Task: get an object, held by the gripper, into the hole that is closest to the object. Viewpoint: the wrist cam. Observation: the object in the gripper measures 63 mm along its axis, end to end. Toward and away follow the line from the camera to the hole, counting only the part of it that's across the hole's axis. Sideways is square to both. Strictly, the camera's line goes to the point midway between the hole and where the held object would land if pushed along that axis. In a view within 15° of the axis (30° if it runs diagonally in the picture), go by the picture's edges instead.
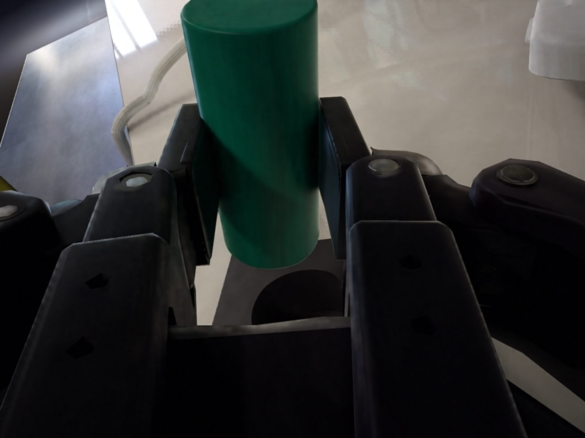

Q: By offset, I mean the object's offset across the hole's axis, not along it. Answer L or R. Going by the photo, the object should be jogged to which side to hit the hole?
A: L

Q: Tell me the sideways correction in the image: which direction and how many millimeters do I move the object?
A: Left, 3.8 mm

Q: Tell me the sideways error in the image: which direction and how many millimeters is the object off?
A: Right, 3.8 mm

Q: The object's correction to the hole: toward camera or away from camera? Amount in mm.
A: Toward camera, 0.8 mm.

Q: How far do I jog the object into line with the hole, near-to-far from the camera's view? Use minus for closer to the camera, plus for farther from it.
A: -0.8 mm

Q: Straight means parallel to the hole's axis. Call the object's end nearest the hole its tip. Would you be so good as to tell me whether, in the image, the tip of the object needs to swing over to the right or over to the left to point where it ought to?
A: It needs to swing 15° over to the right.

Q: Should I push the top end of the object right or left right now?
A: Left

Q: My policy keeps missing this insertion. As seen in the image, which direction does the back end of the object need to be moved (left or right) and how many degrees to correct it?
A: Left, 15 degrees
